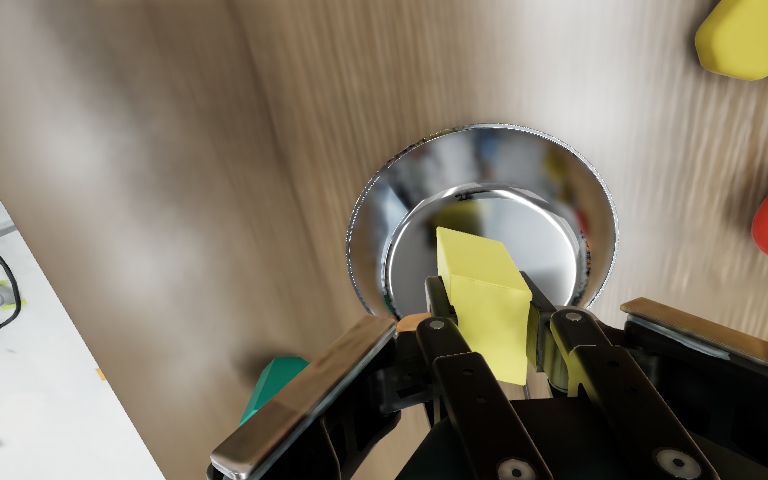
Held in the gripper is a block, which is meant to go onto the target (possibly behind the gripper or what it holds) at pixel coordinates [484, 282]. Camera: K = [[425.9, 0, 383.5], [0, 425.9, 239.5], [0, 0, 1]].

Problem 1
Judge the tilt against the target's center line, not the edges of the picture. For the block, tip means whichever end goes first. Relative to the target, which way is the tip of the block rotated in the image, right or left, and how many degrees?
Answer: Left, 4 degrees
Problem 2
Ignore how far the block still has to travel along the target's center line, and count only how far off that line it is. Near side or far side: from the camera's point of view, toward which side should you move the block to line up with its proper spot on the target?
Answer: Far side
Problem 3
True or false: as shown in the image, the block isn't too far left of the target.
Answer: False
